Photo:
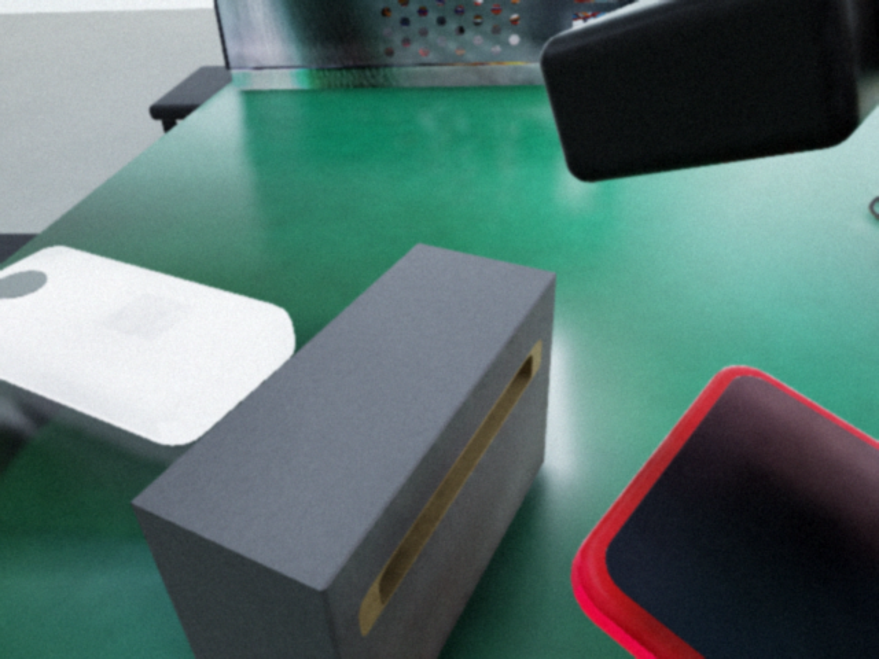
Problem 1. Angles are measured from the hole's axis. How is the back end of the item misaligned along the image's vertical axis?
Tilted down

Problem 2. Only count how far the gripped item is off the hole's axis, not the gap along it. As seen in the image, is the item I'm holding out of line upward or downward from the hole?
upward

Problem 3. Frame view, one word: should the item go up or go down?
down
